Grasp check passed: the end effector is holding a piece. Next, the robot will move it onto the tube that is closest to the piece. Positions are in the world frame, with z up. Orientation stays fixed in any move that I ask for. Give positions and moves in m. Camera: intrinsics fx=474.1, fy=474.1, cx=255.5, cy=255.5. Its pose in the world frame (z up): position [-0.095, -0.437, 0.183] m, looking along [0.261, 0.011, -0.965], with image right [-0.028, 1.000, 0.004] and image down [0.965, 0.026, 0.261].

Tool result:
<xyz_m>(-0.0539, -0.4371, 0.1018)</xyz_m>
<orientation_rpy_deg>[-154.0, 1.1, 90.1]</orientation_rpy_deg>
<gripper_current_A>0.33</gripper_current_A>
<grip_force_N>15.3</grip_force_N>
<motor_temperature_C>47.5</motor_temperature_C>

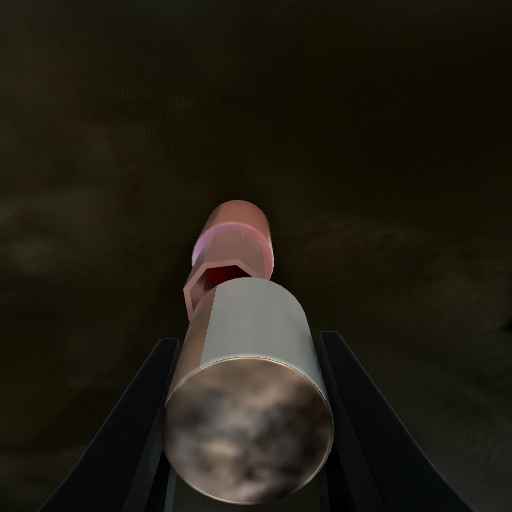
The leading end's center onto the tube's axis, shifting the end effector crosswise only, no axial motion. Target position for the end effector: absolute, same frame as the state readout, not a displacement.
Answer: (-0.0579, -0.4426, 0.1018)
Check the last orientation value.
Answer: [-154.0, 1.1, 90.1]
